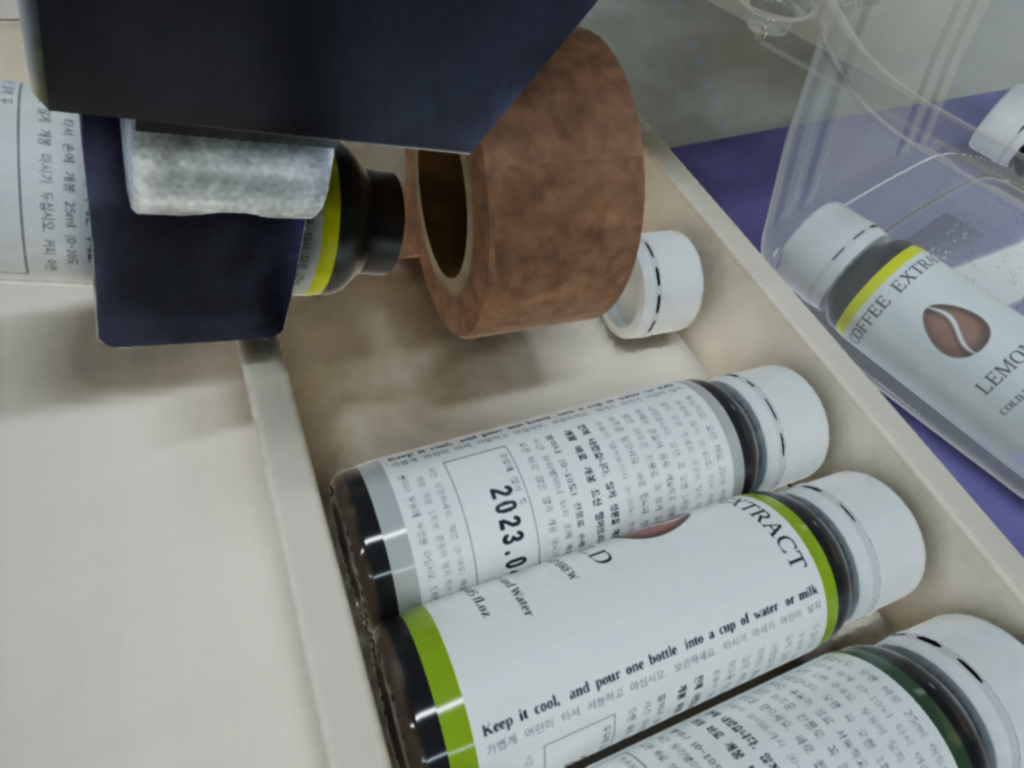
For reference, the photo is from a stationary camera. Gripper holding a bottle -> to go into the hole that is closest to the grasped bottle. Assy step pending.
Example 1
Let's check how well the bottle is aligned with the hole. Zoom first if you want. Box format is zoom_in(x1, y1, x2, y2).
zoom_in(0, 0, 610, 610)
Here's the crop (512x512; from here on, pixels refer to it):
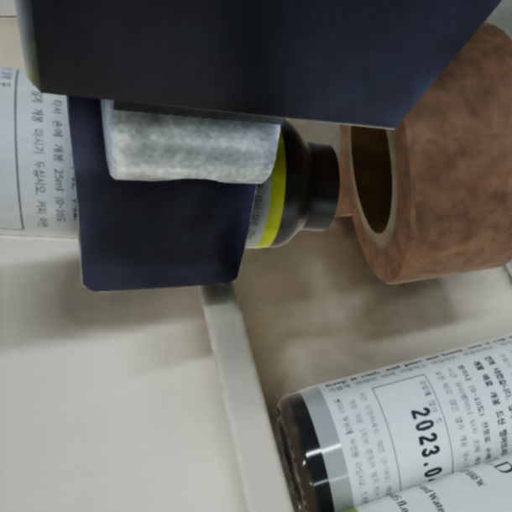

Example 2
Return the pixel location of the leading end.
(323, 187)

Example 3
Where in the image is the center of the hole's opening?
(369, 162)

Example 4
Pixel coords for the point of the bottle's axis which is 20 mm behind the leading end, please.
(211, 176)

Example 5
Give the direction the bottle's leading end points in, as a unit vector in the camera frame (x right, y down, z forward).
[0.85, -0.02, 0.52]

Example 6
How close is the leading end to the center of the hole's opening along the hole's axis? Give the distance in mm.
8.5 mm

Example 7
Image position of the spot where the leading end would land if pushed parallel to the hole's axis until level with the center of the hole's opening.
(366, 183)

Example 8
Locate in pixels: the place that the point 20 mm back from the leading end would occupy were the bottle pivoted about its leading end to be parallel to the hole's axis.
(211, 198)

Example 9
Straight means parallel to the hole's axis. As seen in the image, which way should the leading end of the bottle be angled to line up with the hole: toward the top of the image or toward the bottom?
top

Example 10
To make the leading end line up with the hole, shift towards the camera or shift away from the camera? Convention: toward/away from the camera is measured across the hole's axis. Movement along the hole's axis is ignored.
Towards

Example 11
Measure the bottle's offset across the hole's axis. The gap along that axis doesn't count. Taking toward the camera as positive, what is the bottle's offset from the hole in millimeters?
-3.7 mm

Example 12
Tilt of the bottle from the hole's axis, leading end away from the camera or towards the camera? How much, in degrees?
10° away
